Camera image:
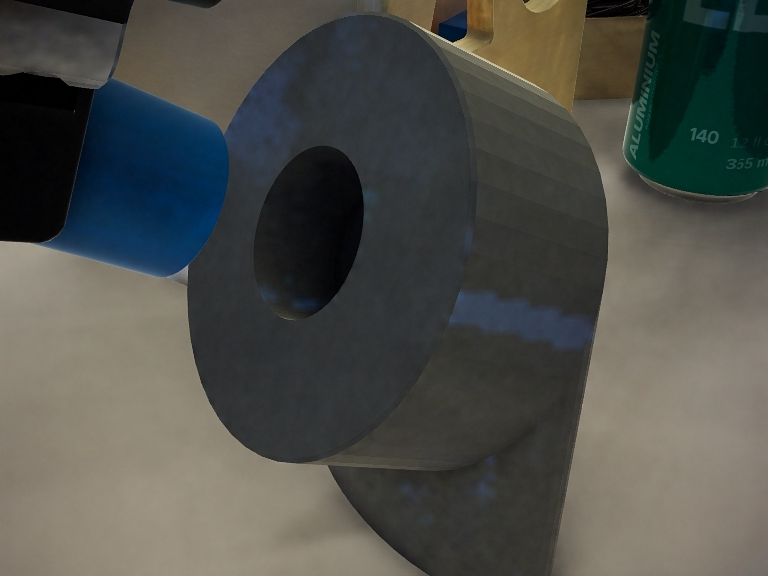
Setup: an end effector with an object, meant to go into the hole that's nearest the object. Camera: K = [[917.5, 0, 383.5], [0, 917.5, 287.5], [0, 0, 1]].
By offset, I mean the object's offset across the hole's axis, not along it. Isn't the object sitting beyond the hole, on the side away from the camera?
No

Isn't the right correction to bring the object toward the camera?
No

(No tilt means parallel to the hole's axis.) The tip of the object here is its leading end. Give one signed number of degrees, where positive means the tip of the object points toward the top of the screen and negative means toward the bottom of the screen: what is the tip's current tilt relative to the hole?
-4

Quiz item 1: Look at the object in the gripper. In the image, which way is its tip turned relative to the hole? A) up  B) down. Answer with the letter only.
B
